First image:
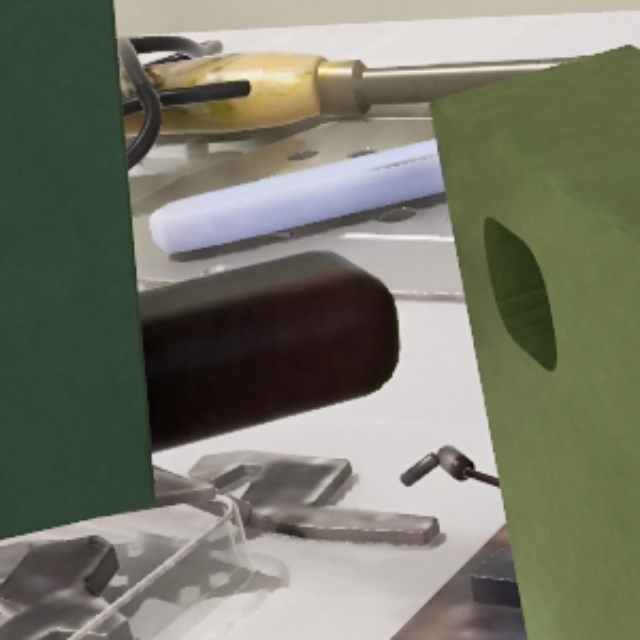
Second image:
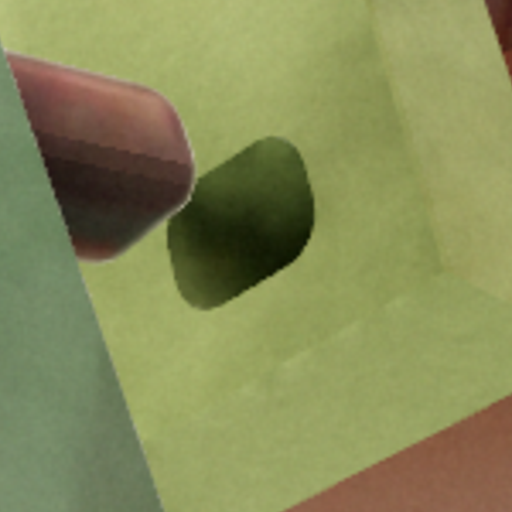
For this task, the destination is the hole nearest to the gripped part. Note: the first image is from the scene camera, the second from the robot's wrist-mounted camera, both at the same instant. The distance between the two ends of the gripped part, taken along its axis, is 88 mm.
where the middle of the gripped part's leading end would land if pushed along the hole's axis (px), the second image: (255, 231)
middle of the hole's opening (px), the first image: (519, 293)
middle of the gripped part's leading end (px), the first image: (378, 311)
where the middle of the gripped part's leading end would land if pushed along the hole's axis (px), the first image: (510, 271)

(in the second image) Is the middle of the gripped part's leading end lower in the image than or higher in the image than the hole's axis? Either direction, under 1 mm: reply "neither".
neither
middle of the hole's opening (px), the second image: (238, 223)
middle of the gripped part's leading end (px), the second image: (151, 183)
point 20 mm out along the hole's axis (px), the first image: (291, 364)
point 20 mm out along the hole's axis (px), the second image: (54, 137)

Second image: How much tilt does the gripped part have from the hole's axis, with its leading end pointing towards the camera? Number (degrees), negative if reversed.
1

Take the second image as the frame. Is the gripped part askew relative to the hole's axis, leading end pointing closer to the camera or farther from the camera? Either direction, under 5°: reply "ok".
ok

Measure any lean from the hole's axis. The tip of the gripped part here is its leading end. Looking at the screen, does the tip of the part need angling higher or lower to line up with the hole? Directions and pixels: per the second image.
Lower

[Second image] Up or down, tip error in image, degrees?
Up 10°

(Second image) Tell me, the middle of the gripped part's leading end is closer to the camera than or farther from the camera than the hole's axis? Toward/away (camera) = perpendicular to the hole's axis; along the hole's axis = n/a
closer

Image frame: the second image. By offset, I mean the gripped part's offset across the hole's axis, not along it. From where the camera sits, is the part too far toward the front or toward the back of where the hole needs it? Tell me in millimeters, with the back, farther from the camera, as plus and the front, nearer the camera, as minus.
-2.1 mm
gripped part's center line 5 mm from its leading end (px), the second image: (99, 171)
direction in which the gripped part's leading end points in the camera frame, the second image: [0.79, 0.17, 0.59]

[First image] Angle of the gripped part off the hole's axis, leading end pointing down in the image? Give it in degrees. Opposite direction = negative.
3

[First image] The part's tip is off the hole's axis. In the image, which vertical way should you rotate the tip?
Up

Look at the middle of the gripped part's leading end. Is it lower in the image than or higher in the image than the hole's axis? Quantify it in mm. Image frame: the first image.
higher, 2.0 mm

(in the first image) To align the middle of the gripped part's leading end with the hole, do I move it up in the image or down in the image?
down
